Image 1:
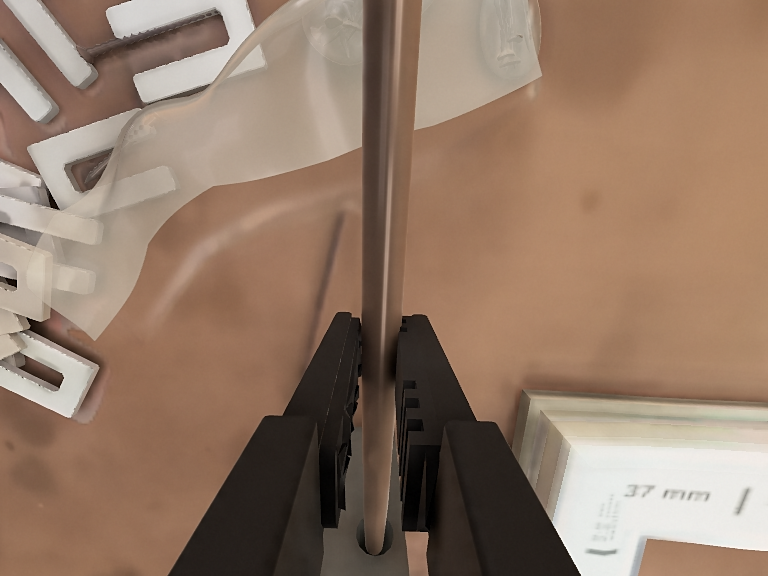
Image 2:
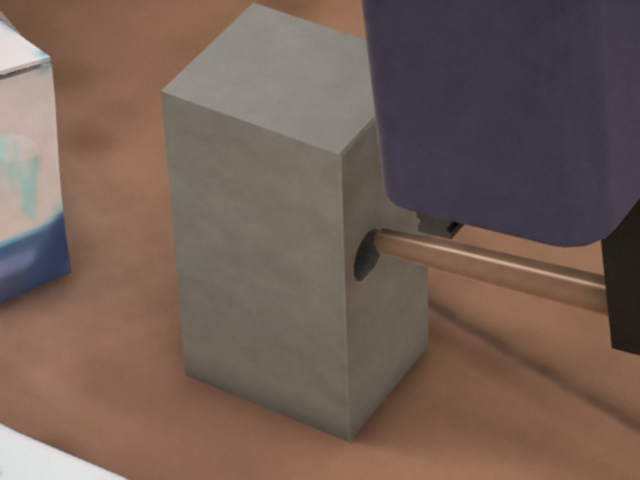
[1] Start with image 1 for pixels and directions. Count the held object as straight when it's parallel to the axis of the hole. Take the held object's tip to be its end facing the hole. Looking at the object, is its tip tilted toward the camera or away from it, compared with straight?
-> away
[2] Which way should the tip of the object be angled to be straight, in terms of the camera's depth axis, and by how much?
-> Toward the camera, 7°
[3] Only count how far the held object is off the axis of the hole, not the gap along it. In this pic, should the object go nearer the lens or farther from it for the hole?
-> Farther
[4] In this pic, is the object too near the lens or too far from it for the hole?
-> Too near
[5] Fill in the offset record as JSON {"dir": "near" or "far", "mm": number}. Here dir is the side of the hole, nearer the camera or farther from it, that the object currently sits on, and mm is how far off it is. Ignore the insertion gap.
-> {"dir": "near", "mm": 5.4}
